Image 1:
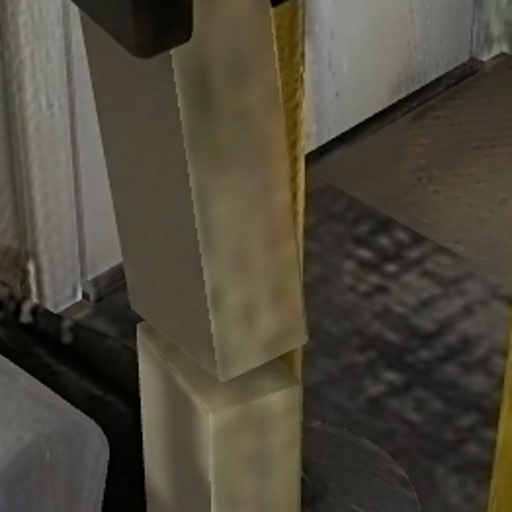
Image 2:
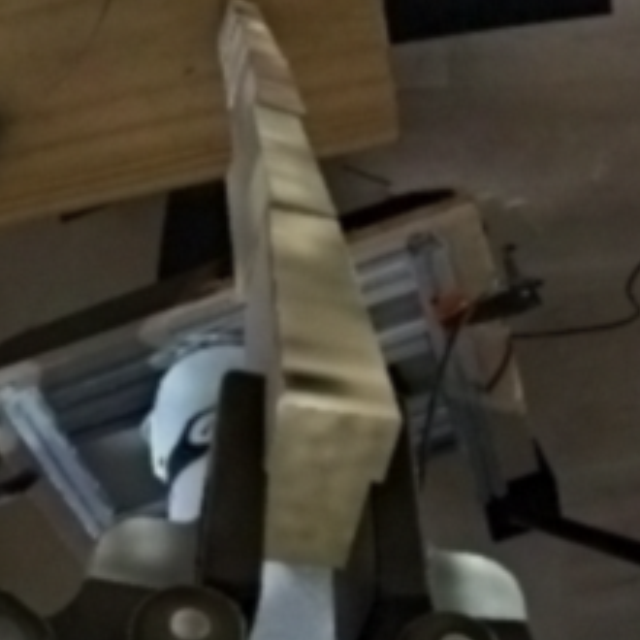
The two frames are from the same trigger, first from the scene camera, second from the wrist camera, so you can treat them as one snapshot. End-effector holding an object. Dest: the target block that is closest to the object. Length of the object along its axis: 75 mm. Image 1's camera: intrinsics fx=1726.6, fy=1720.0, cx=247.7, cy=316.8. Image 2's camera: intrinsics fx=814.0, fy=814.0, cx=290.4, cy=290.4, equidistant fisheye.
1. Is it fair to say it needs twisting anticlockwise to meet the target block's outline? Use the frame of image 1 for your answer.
No

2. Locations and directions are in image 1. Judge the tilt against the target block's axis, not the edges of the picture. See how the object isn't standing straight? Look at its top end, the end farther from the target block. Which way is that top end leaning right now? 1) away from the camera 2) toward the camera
1

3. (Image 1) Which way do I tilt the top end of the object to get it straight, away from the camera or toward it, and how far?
Toward the camera, 1.9 degrees

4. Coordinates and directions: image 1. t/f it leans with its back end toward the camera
false

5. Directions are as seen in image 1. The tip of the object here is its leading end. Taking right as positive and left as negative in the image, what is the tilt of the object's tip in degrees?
5.3°

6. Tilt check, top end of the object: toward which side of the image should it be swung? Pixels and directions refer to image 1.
Right

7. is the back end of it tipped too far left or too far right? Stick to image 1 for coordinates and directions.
left
